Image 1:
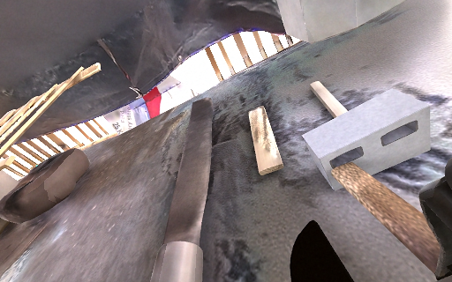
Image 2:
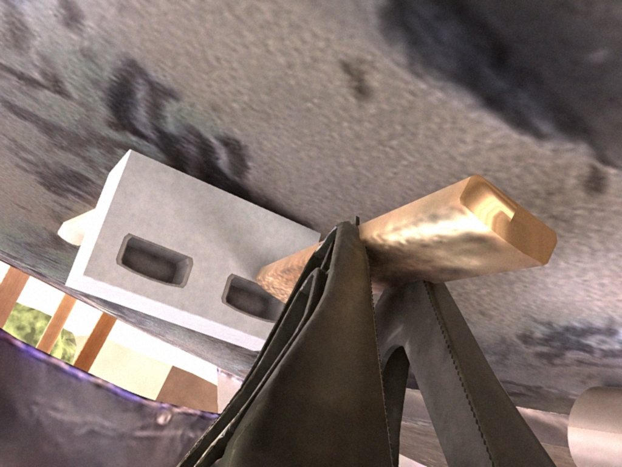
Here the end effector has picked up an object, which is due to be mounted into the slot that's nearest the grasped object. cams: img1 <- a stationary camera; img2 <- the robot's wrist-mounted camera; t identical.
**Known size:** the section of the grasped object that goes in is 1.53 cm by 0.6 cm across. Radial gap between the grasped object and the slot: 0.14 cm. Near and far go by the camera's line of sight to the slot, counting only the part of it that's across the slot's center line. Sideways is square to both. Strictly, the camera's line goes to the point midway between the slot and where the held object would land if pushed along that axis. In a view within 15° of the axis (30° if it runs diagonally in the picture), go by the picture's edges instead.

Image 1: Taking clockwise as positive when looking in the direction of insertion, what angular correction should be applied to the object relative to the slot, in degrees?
-14°
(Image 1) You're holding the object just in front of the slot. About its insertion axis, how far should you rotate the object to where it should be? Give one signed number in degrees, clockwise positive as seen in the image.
-14°
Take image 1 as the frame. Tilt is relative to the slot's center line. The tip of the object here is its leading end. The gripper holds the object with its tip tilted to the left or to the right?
The tip is tilted to the left.
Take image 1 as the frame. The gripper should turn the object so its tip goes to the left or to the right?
So the tip goes to the right.
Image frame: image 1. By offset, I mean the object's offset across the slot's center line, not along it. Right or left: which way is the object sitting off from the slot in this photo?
left
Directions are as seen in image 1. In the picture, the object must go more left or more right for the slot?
More right
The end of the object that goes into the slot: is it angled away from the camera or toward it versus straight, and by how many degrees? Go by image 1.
Away from the camera, 2°
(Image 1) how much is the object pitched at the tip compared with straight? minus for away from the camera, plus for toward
-2°
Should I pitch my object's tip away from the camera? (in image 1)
No.
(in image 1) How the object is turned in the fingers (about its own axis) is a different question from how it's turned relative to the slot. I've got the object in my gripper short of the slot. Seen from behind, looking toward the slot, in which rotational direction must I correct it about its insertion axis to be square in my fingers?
Counter-clockwise
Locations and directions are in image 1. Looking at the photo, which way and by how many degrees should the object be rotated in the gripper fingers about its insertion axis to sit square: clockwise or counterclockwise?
counterclockwise, 8°
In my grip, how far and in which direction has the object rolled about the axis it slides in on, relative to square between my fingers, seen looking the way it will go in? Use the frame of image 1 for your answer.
8° clockwise
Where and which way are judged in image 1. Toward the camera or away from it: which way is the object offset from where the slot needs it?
Away
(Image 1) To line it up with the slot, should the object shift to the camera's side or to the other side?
the camera's side
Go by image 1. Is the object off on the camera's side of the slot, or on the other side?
the other side
